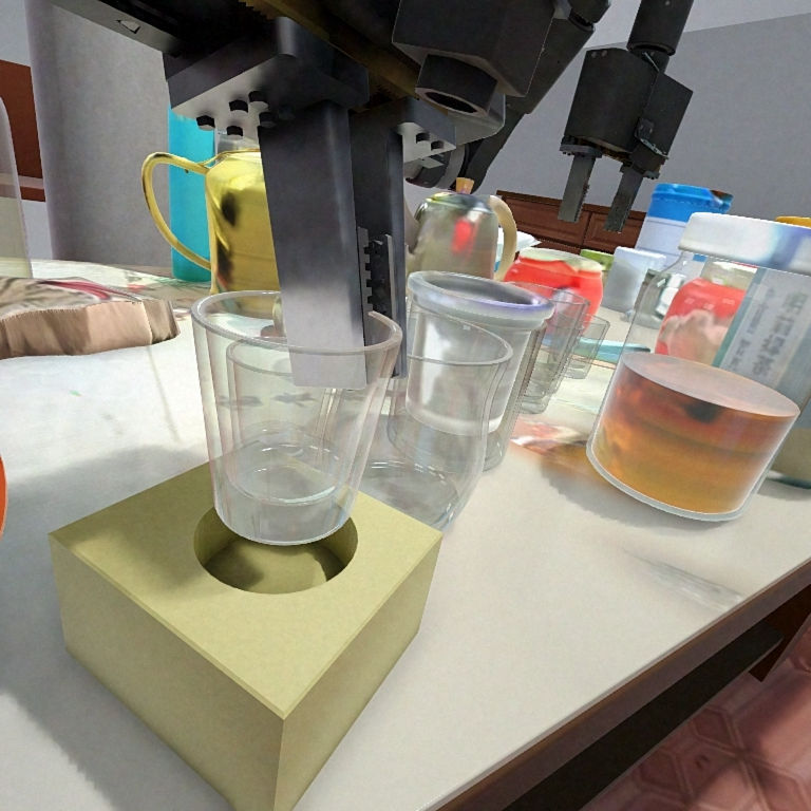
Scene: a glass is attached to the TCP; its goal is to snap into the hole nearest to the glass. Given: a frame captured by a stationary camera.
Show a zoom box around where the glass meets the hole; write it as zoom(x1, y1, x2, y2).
zoom(50, 250, 460, 660)
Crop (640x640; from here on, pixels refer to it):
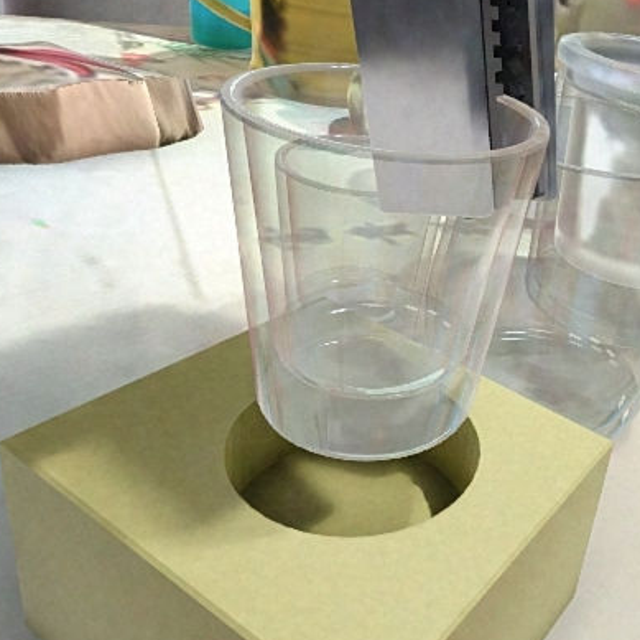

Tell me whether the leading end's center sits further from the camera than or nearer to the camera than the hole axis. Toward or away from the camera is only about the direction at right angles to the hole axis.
Further

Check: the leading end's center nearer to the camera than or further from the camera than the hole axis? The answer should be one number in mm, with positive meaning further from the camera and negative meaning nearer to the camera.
+9.0

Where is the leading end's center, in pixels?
(368, 393)

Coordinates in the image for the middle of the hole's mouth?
(357, 441)

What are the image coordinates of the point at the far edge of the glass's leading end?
(373, 337)

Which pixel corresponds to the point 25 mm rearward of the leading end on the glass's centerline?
(379, 271)

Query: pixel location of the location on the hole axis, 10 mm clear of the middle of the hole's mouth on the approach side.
(362, 394)

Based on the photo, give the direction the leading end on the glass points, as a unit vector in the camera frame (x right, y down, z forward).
[-0.17, 0.90, 0.40]

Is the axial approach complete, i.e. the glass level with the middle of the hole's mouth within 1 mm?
No

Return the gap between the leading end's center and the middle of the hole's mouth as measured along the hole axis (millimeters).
3.5

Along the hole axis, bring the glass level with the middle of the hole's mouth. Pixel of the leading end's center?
(367, 409)

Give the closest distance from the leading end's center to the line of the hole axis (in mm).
9.1
